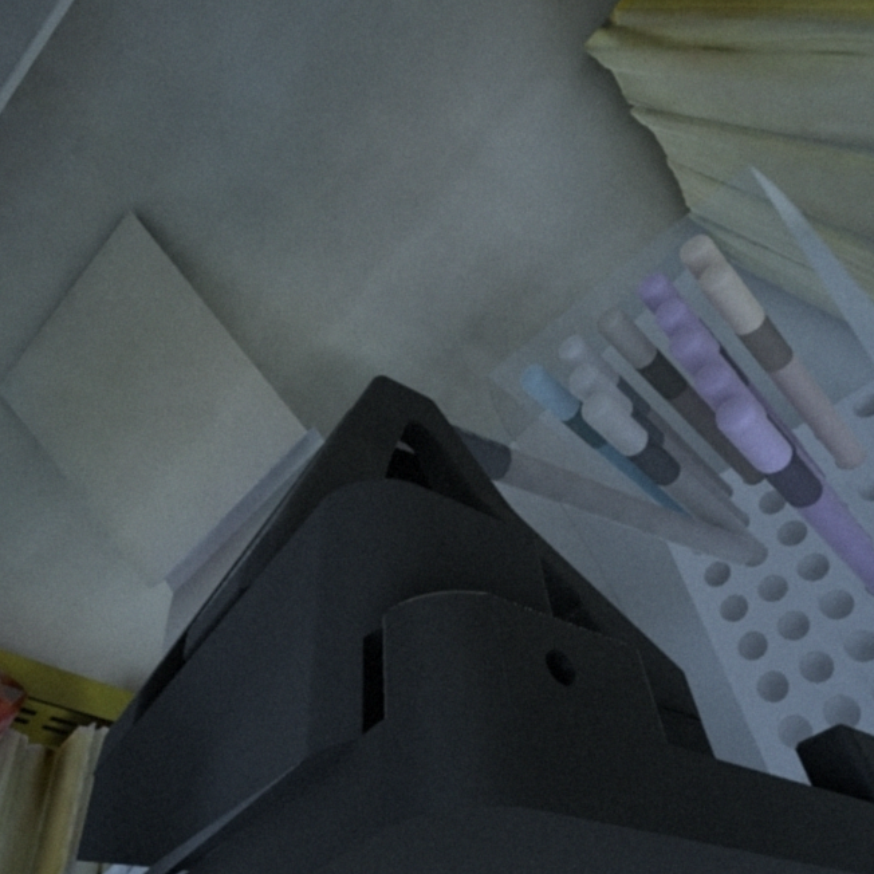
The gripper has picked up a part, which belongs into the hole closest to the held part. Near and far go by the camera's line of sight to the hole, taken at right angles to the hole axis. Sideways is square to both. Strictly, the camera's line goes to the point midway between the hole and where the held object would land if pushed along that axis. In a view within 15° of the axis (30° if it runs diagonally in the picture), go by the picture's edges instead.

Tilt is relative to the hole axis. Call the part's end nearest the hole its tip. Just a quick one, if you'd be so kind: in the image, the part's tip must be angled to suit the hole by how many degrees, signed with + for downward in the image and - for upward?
+13°

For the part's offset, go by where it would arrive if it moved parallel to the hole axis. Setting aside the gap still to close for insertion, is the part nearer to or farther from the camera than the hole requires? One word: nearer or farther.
farther

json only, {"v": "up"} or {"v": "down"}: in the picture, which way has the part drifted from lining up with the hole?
{"v": "up"}

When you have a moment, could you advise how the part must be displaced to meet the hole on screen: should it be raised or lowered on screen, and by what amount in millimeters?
Lowered, 1.8 mm

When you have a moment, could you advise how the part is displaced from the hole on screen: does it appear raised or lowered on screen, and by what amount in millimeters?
Raised, 1.8 mm
